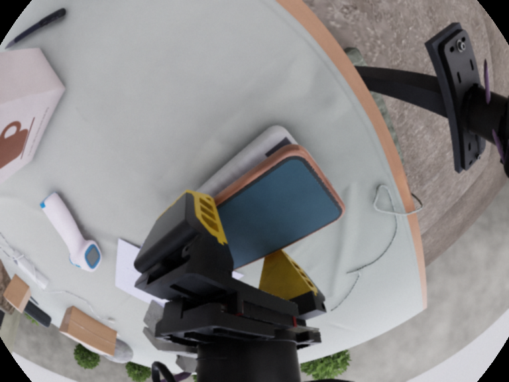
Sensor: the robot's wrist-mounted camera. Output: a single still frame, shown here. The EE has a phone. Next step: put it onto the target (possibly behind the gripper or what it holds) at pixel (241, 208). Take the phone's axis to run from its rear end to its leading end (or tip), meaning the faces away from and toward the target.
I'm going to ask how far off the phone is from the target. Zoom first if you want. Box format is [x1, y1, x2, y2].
[170, 50, 460, 340]
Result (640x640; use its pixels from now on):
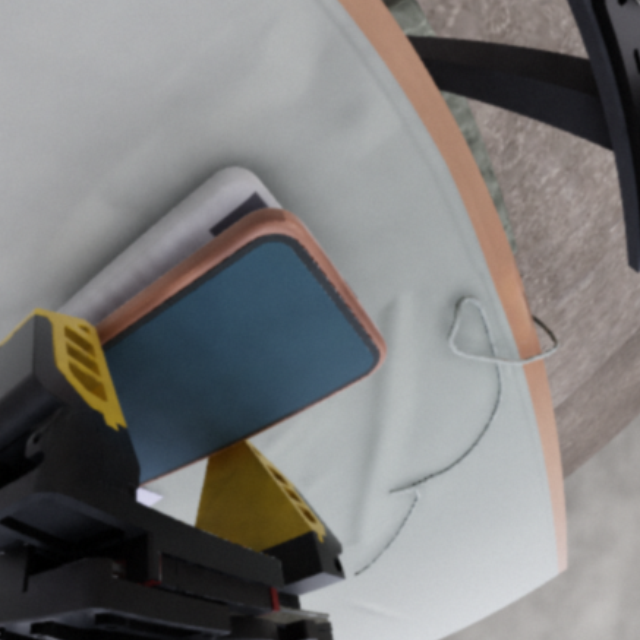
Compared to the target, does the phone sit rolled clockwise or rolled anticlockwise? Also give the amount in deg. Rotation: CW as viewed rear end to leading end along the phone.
0 degrees
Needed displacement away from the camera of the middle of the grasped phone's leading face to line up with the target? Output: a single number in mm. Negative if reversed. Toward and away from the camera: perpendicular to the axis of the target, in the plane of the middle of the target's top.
-8.6
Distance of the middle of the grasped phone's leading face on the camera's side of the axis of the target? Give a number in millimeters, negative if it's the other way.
-8.6
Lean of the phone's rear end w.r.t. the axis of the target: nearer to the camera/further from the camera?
Further
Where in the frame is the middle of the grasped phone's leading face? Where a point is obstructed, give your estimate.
(159, 390)
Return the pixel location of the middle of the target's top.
(158, 349)
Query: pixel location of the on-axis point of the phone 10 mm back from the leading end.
(159, 410)
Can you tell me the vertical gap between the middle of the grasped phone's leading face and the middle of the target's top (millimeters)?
14.8 mm
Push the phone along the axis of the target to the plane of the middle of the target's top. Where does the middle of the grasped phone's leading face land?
(159, 365)
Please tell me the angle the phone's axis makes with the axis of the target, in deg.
6 degrees
